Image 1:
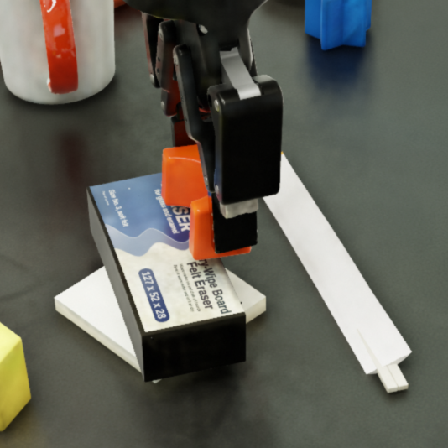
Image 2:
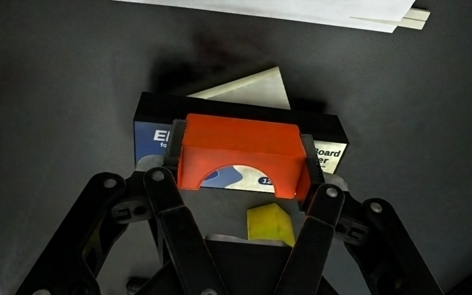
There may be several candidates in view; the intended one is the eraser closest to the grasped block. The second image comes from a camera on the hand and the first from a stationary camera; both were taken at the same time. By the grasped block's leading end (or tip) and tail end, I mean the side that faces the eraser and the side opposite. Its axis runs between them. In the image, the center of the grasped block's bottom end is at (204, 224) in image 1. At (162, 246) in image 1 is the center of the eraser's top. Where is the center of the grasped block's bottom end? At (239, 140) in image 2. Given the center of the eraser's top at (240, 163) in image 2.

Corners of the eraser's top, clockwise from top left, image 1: (87, 186), (179, 168), (248, 316), (142, 338)
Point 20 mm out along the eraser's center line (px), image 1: (160, 214)
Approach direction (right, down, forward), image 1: [0.09, 0.77, 0.64]
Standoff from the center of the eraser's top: 5 mm
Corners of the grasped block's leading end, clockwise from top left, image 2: (187, 111), (298, 123), (287, 165), (184, 155)
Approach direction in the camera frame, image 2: [-0.03, -0.66, 0.75]
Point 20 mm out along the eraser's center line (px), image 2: (241, 187)
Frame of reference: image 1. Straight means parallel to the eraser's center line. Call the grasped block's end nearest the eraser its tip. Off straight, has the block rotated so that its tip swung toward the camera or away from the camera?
Toward the camera
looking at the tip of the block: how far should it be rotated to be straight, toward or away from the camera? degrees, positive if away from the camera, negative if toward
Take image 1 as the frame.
+3.3°
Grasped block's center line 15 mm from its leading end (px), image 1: (205, 199)
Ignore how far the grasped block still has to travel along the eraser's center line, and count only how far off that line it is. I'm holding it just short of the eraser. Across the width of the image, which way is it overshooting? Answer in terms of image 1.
To the right.
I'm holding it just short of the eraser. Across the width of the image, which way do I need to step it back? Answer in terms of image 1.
To the left.
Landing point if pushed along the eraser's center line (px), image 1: (205, 232)
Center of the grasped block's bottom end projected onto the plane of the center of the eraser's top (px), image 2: (239, 134)
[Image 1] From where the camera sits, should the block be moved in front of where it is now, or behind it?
in front
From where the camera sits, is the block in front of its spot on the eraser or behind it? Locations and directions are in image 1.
behind
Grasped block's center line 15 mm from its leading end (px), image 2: (240, 156)
